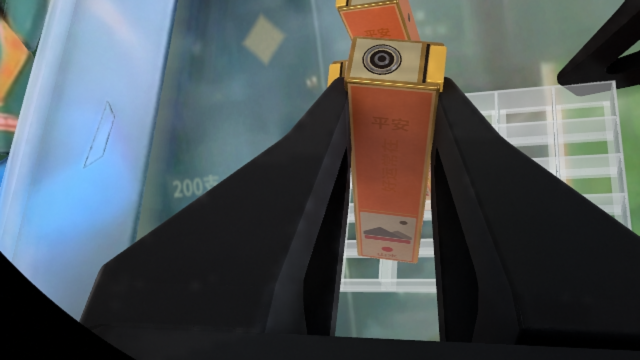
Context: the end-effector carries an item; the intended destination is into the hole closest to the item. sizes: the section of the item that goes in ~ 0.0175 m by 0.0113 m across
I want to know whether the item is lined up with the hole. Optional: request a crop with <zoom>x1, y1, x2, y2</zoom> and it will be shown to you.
<zoom>220, 110, 460, 350</zoom>
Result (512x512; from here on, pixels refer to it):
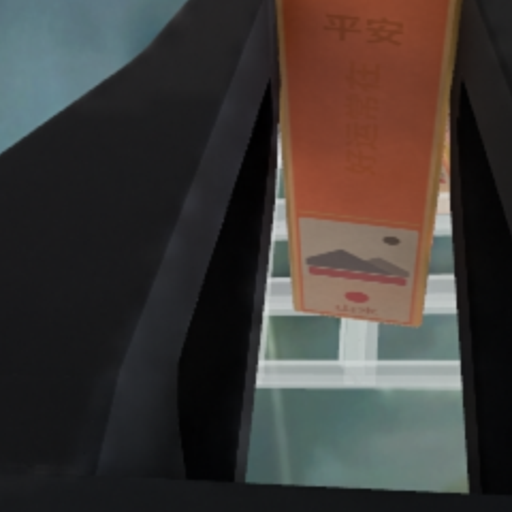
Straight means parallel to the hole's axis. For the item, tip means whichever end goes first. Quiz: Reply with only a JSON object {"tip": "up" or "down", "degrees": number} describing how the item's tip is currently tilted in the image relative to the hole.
{"tip": "down", "degrees": 4}
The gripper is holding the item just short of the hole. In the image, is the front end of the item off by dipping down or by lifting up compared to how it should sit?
down
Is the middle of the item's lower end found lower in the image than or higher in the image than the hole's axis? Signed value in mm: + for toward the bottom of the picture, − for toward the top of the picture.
4.1
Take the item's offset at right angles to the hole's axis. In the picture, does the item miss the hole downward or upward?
It misses downward in the picture.
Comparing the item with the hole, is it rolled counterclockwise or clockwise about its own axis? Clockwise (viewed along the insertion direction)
Clockwise
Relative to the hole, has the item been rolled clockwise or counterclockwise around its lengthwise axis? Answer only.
Clockwise
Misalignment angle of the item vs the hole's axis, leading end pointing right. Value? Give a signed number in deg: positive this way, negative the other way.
-14
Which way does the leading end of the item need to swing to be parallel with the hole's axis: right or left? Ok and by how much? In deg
Right, 14°
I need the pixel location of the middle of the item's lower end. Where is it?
[361, 283]
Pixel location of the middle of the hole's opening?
[403, 319]
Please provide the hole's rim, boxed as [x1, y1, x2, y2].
[343, 278, 463, 360]
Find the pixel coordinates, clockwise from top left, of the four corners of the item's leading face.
[303, 239], [429, 254], [421, 329], [292, 313]
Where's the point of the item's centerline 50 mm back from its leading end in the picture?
[367, 87]
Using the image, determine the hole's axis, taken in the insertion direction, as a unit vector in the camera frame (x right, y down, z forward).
[0.31, 0.41, 0.86]
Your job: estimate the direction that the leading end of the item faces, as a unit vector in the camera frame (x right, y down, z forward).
[0.08, 0.50, 0.86]
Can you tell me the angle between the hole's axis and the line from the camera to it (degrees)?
21°
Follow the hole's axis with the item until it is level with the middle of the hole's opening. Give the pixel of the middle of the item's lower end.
[401, 344]
